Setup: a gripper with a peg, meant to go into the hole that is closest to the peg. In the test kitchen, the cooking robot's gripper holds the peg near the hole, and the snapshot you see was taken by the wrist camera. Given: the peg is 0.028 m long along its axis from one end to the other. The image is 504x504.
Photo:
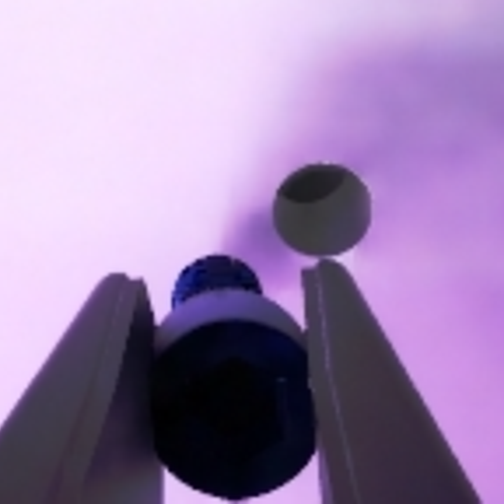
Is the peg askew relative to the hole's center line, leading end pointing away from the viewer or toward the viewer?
away
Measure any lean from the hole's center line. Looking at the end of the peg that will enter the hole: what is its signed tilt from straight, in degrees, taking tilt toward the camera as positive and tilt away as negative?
-9.5°
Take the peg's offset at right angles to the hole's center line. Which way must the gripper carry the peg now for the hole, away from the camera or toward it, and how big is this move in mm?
Toward the camera, 2.8 mm.
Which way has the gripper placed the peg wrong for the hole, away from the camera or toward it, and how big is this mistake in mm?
Away from the camera, 2.8 mm.
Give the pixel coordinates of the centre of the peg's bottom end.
(217, 298)
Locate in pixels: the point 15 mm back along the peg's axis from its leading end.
(225, 351)
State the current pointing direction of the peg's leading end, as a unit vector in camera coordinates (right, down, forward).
[0.02, -0.01, 1.00]
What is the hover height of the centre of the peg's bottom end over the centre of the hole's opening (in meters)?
0.0071 m
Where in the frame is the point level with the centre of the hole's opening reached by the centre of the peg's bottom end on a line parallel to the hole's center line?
(212, 265)
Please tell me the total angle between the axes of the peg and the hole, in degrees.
9.6 deg
